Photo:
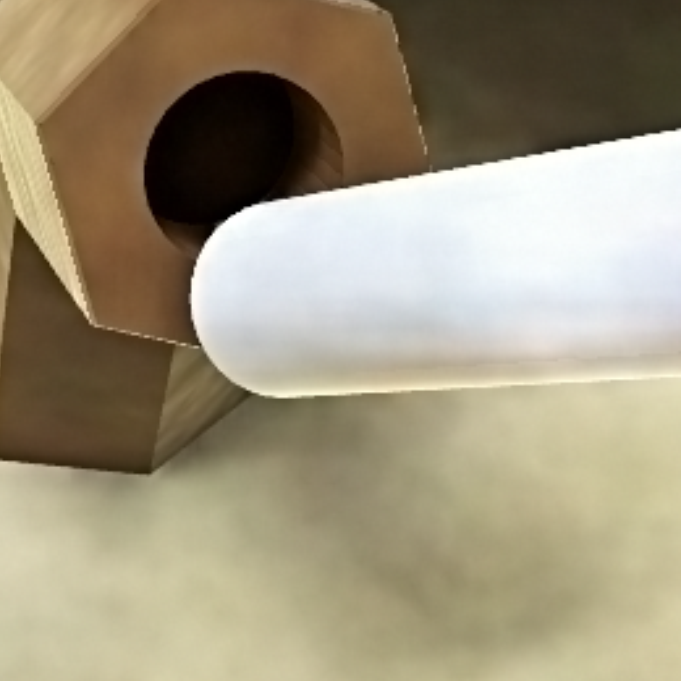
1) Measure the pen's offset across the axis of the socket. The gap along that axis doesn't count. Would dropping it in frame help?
No
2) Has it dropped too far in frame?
Yes
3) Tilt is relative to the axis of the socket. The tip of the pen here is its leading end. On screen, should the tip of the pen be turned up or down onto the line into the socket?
up
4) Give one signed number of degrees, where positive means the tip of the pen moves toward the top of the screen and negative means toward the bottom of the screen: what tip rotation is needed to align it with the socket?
14
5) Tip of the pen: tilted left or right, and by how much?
Left by 13°
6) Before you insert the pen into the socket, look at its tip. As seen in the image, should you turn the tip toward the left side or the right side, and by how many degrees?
The right side, 13 degrees
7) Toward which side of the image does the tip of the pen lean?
Left
